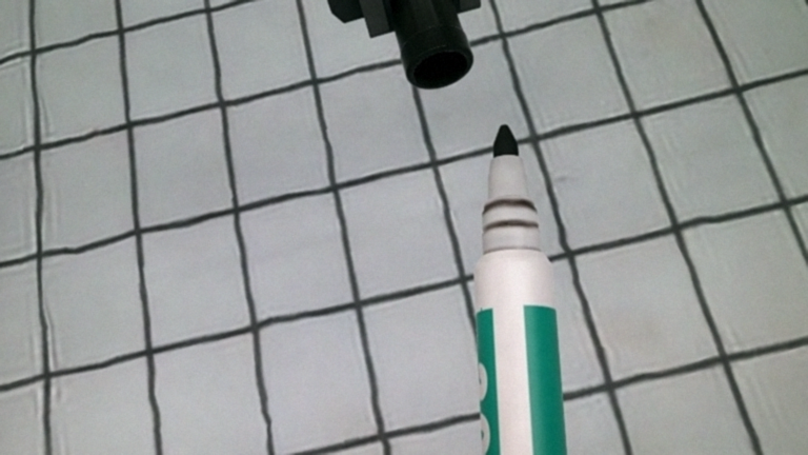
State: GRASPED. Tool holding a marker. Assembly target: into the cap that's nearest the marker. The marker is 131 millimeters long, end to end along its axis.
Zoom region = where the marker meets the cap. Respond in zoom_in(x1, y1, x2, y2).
zoom_in(330, 0, 680, 350)
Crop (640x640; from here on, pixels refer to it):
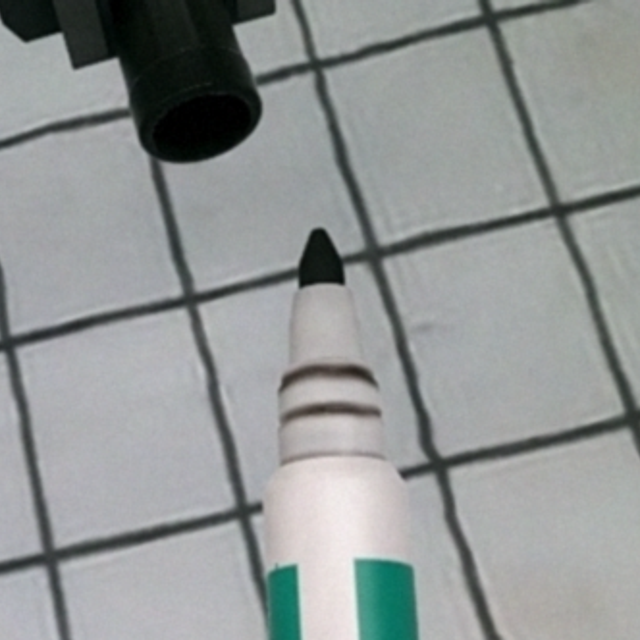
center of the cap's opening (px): [202, 127]
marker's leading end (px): [318, 229]
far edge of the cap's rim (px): [212, 153]
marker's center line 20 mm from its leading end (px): [328, 392]
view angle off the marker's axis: 67°
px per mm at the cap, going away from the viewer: 4.5
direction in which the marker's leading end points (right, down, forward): [-0.03, -0.96, 0.28]
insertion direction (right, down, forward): [-0.24, -0.87, 0.42]
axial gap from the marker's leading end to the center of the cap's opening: 21.3 mm
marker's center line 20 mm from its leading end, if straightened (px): [369, 377]
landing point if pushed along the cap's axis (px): [268, 86]
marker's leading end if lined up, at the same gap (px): [247, 268]
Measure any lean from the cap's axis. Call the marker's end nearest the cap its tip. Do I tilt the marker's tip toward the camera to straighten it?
No.
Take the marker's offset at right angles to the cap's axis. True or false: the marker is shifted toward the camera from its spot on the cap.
True
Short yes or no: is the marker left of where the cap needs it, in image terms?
No
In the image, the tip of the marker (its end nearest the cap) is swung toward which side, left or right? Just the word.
right
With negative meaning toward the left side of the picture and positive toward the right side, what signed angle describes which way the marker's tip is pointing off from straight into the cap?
+14°
